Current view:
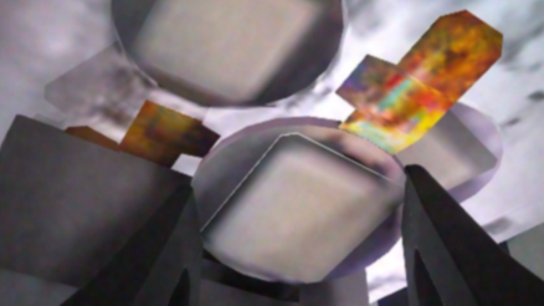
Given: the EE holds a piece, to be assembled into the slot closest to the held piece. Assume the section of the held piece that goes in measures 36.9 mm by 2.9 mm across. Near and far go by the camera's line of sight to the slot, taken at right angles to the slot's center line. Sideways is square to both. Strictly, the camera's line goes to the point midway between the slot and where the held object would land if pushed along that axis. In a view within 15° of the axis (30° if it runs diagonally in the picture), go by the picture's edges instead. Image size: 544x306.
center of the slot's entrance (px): (221, 274)
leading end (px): (246, 270)
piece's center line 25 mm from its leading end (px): (312, 196)
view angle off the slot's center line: 39°
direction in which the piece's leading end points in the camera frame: [-0.55, 0.68, 0.48]
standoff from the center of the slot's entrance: 5.9 mm
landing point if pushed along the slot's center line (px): (231, 283)
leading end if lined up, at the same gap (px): (235, 260)
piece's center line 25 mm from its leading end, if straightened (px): (315, 206)
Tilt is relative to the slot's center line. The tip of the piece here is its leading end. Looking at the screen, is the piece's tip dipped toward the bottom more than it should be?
Yes
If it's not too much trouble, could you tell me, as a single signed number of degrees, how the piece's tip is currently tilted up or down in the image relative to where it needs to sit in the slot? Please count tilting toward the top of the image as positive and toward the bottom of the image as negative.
-4°
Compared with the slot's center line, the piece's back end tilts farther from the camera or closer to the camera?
farther
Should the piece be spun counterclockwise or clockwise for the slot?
Counterclockwise
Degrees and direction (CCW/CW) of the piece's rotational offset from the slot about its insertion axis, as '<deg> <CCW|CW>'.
5 CW
